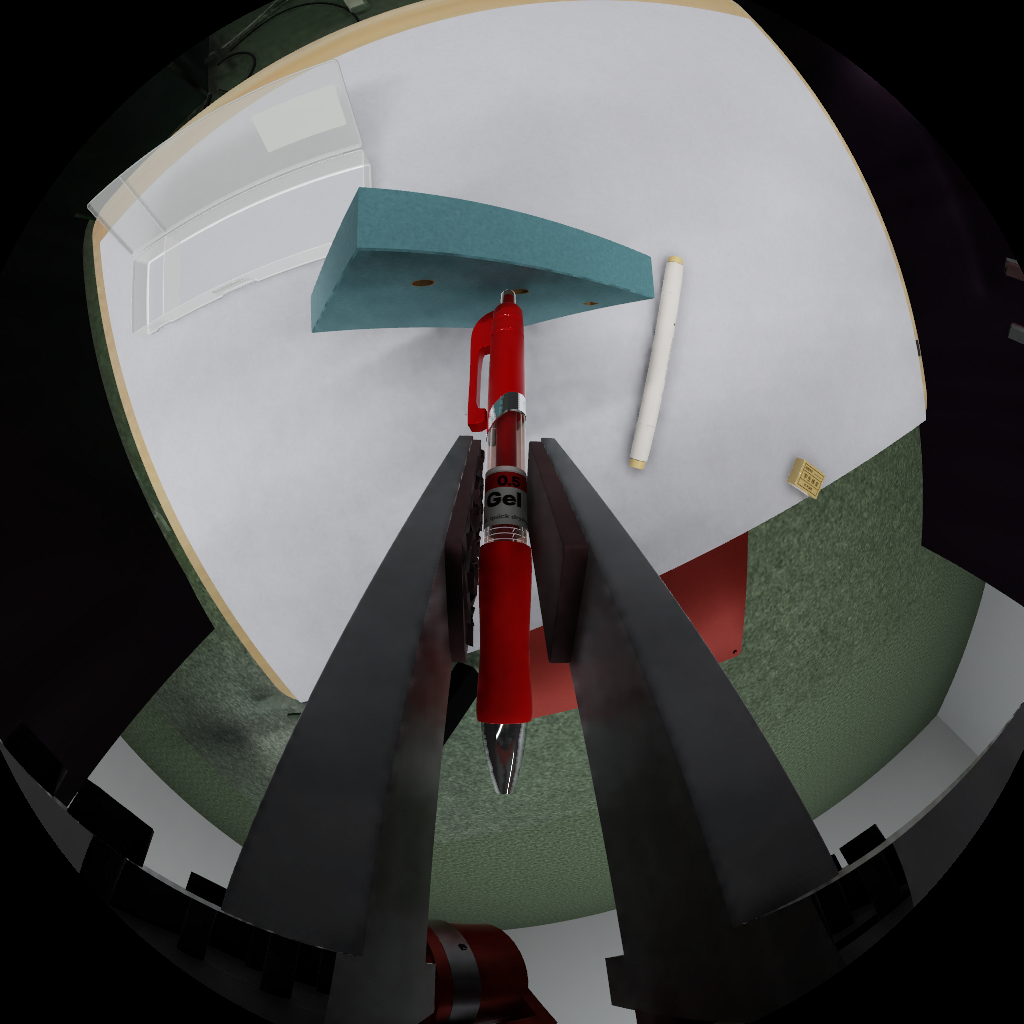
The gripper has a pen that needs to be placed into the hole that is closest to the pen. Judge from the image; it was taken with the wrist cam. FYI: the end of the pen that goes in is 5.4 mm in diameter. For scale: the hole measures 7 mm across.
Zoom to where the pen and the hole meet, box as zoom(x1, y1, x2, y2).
zoom(470, 270, 570, 370)
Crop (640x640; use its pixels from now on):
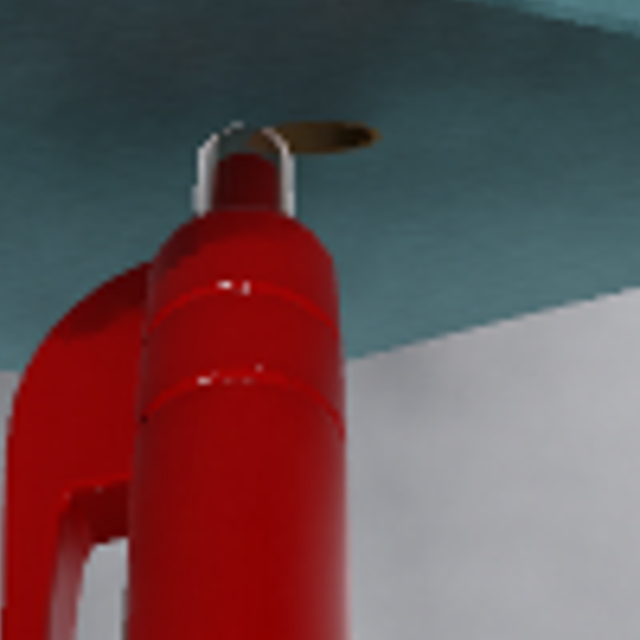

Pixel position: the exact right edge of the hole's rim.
(372, 136)

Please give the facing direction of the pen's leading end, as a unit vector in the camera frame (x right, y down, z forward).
[0.00, -0.92, 0.40]

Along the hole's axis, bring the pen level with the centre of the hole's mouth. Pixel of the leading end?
(243, 126)

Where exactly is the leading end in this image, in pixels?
(244, 151)

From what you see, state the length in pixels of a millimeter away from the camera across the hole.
4.2

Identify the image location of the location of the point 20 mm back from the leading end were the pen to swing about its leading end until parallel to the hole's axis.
(262, 480)

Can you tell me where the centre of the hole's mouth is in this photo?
(313, 138)

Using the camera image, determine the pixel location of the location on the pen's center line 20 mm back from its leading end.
(242, 359)

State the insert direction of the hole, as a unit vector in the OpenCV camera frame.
[-0.05, -0.95, -0.30]

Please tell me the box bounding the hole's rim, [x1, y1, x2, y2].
[254, 123, 372, 153]

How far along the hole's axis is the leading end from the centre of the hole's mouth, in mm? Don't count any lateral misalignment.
1.6 mm

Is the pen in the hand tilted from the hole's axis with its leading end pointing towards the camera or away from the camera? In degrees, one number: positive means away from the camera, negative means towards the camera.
+41

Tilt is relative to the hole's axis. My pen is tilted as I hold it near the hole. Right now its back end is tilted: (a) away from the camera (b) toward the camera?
b

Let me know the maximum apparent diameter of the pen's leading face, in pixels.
91

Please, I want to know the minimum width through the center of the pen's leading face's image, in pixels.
71

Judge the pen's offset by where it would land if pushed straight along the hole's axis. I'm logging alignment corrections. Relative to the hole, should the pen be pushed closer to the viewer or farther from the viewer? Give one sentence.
It should be pushed farther from the viewer.
